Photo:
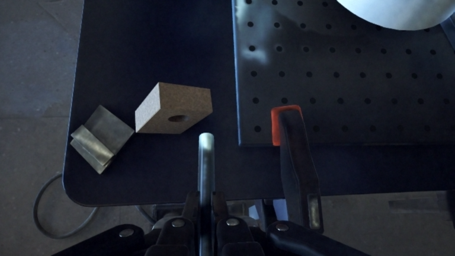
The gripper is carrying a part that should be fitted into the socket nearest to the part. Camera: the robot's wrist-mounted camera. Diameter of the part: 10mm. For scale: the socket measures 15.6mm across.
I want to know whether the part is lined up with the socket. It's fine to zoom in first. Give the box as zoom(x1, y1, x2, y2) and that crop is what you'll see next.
zoom(150, 80, 260, 190)
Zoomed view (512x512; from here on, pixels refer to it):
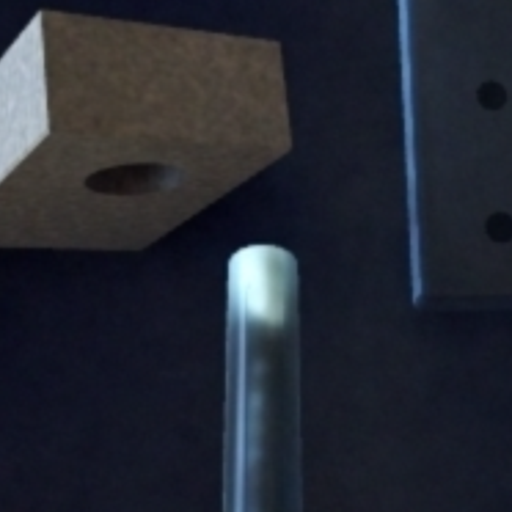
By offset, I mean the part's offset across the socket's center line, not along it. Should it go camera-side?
No.
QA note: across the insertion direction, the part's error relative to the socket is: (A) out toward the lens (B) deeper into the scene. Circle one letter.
A
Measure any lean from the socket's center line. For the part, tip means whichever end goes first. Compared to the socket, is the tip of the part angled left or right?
Right.
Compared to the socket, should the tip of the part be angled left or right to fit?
Left.
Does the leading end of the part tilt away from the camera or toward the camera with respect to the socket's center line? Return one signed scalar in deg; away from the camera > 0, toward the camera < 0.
21.1
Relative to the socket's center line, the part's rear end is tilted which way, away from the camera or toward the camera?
toward
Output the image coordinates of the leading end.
[263, 262]
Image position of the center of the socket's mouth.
[135, 179]
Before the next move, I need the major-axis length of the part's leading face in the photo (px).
69 px
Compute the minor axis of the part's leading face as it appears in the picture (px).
39 px
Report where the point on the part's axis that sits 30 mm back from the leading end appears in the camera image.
[262, 450]
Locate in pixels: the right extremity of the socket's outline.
[187, 175]
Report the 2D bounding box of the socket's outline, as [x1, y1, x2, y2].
[83, 163, 186, 195]
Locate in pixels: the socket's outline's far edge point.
[139, 194]
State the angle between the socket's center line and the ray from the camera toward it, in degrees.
72.2 degrees
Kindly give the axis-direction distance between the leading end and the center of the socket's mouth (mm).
17.0 mm
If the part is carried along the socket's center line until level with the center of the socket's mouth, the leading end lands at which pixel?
[251, 152]
